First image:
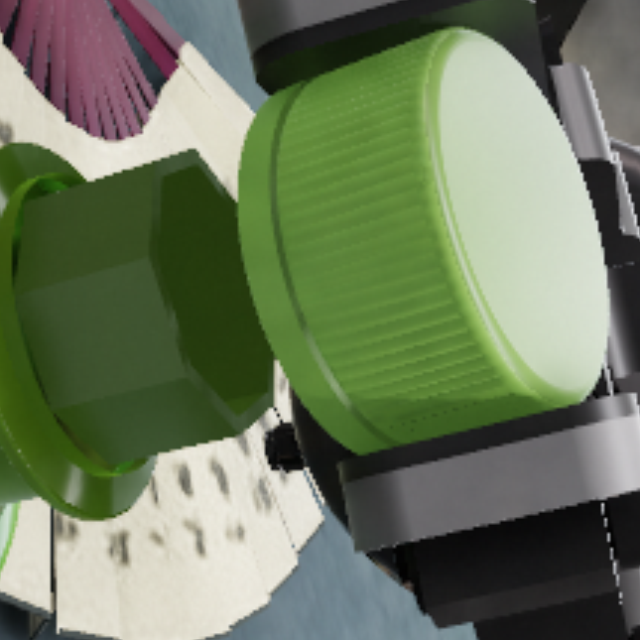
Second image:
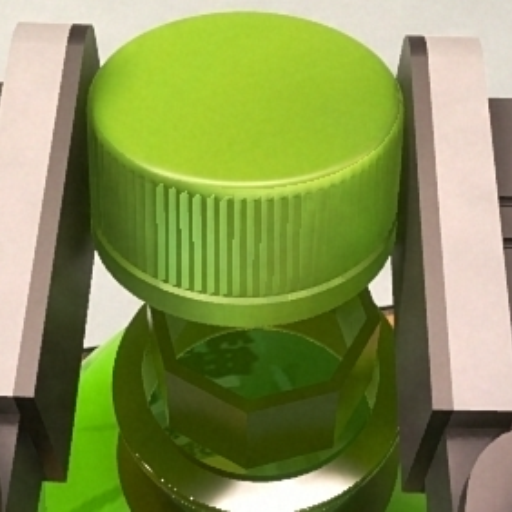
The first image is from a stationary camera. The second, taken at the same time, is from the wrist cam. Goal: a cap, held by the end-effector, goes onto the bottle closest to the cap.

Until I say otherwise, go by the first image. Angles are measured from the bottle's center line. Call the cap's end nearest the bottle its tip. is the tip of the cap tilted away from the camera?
yes
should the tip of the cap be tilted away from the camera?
no
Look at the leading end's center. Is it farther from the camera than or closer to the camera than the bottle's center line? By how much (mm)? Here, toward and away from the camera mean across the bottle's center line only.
Closer, 2.7 mm
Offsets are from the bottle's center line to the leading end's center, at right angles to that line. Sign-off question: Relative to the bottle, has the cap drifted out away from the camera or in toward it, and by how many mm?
In toward the camera, 2.7 mm
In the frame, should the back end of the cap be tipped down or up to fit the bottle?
down
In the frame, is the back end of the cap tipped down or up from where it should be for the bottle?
up
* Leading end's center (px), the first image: (351, 271)
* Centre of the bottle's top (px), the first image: (218, 287)
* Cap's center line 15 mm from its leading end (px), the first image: (520, 215)
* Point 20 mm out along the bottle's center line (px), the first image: (446, 221)
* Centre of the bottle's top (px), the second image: (263, 306)
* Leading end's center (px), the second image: (244, 218)
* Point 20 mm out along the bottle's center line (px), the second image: (266, 188)
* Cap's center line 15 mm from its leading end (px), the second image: (245, 95)
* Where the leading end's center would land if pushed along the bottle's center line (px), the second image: (243, 287)
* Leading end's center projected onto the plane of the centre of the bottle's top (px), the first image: (211, 310)
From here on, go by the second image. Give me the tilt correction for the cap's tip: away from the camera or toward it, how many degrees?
Away from the camera, 12°
